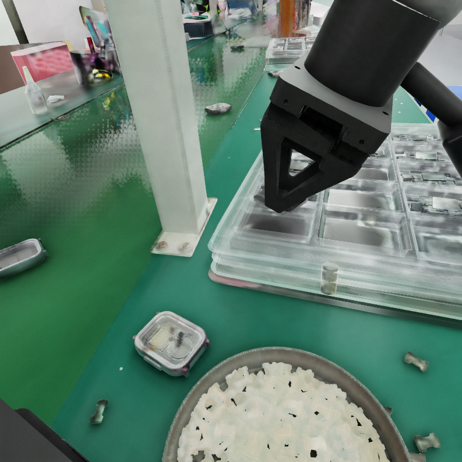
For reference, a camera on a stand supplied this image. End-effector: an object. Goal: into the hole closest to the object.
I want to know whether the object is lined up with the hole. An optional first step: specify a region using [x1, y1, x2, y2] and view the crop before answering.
[230, 120, 410, 300]
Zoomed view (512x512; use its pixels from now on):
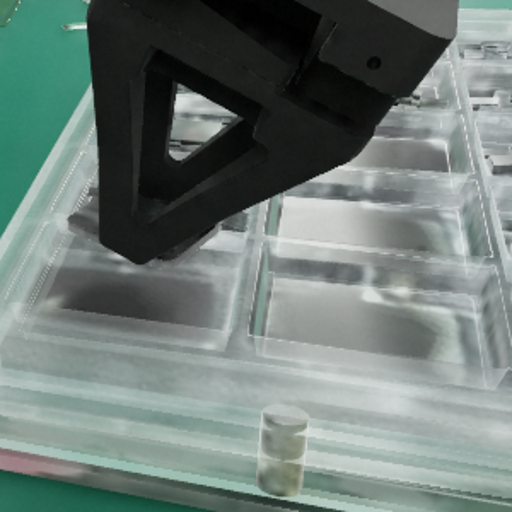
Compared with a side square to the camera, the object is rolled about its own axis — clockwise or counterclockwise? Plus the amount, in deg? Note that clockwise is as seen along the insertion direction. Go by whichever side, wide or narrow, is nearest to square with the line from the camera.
Clockwise, 33.4 deg
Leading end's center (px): (142, 229)
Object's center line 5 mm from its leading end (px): (143, 214)
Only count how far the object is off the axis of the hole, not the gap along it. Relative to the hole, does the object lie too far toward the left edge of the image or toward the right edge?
It lies too far toward the right edge.
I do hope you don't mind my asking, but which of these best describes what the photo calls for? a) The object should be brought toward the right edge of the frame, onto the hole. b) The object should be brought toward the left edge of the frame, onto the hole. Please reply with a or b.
b
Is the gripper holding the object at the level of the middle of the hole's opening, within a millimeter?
No
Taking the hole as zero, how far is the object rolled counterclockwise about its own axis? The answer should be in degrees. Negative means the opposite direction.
-24.0
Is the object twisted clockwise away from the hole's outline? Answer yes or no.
Yes
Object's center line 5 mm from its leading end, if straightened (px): (143, 214)
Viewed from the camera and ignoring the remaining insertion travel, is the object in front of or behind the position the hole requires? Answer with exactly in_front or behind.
behind
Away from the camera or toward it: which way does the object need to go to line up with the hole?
toward
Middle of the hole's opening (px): (131, 270)
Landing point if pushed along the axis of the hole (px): (141, 255)
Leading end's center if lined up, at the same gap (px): (131, 244)
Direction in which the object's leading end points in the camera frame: [0.05, 0.79, 0.61]
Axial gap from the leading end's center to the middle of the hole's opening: 0.95 cm
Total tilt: 1.0 deg
